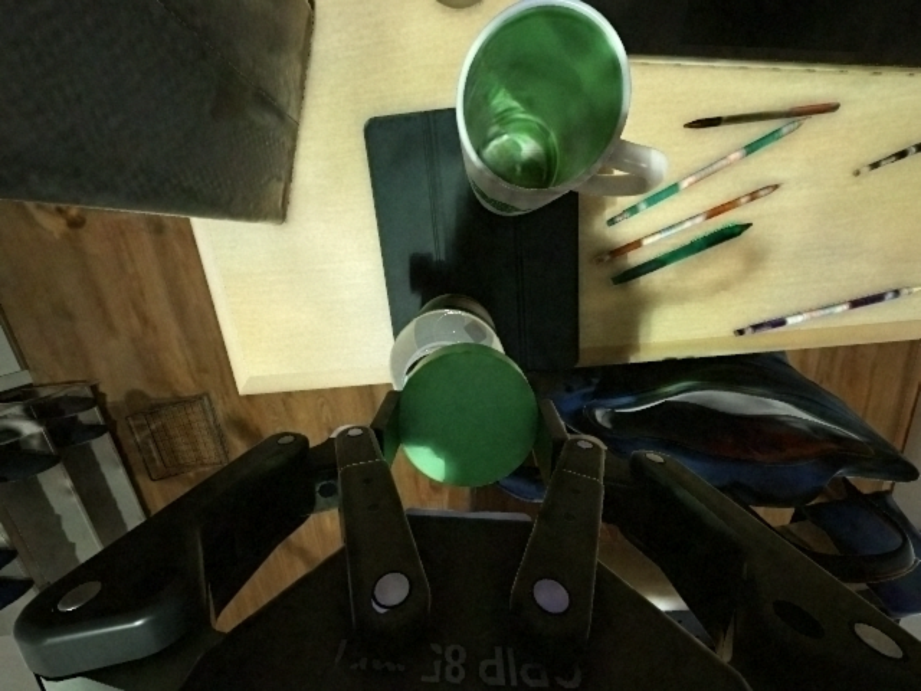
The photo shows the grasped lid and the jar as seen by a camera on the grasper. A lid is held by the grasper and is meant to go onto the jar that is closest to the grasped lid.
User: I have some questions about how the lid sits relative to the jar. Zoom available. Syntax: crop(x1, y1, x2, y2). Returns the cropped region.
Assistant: crop(360, 250, 620, 510)
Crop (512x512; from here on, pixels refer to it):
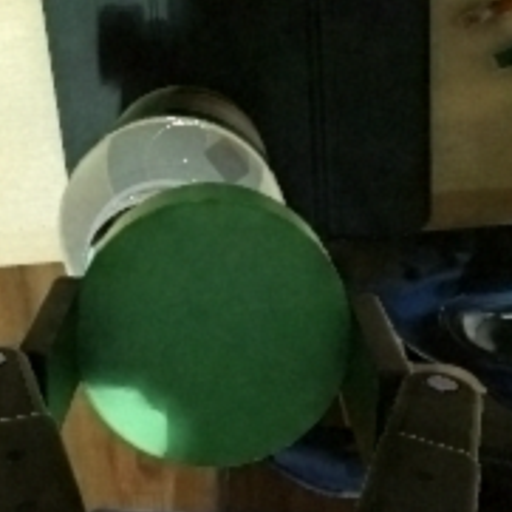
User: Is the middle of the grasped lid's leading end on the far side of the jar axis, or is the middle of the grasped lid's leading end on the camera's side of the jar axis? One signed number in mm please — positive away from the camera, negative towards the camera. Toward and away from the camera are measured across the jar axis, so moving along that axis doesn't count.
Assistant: -10
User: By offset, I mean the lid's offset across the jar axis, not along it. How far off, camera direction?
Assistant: 10 mm too close to the camera.
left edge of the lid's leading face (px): [83, 293]
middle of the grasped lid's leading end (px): [210, 308]
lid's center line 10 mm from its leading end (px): [210, 324]
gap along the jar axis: 37 mm
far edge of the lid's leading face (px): [195, 426]
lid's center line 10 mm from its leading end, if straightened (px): [209, 328]
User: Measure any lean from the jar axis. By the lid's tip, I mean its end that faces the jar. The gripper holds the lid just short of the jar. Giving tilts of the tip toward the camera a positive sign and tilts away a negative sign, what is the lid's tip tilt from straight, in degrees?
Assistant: -5°
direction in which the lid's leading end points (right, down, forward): [0.01, -0.16, 0.99]
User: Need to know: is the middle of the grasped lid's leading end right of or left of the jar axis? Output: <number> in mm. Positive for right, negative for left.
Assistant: 13
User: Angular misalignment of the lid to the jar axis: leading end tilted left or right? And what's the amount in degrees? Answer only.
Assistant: 0 deg
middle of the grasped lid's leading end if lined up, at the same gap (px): [152, 339]
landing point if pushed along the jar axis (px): [211, 253]
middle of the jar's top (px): [164, 278]
